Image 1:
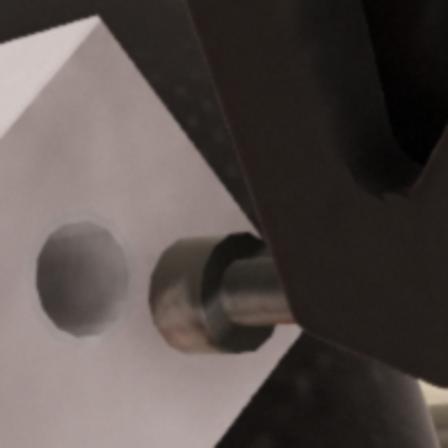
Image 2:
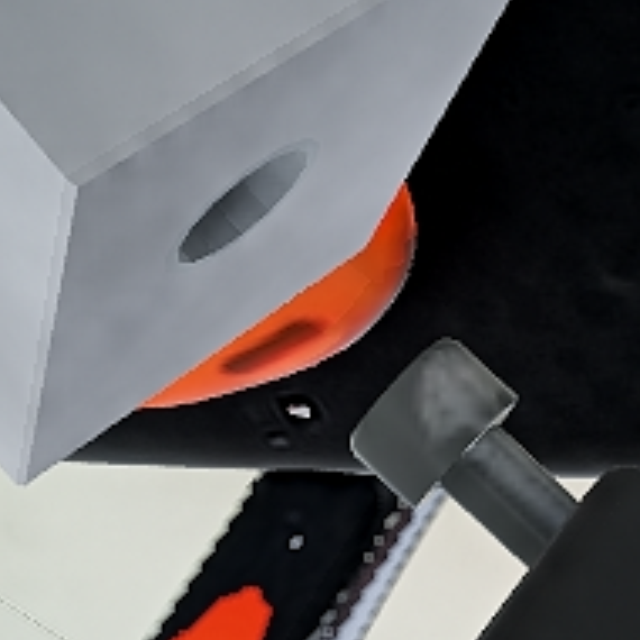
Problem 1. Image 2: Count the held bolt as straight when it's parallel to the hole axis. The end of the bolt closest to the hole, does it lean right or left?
It leans left.
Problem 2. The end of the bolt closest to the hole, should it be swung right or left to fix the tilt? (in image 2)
It should be swung right.
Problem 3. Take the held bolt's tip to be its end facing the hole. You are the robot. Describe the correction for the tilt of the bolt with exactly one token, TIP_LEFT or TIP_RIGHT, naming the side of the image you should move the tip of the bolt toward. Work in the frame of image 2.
TIP_RIGHT
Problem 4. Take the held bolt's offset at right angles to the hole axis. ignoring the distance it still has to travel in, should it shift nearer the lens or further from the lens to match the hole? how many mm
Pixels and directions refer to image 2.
nearer the lens, 2.8 mm
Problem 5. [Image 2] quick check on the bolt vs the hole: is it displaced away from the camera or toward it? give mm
away from the camera, 2.8 mm
